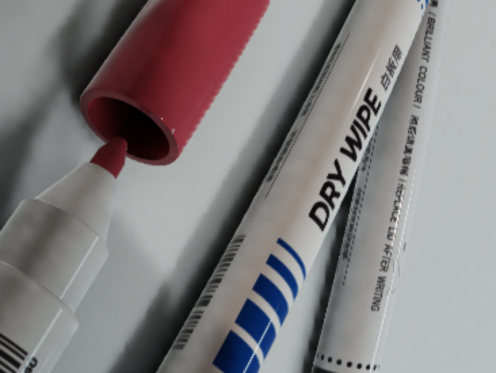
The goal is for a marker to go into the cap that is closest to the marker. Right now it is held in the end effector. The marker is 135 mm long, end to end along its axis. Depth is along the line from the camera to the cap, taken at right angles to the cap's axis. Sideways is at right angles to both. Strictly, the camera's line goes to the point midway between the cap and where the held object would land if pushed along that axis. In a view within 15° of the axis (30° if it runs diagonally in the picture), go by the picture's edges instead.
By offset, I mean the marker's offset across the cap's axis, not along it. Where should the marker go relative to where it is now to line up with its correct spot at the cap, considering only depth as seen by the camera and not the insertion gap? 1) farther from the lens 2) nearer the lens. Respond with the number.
1
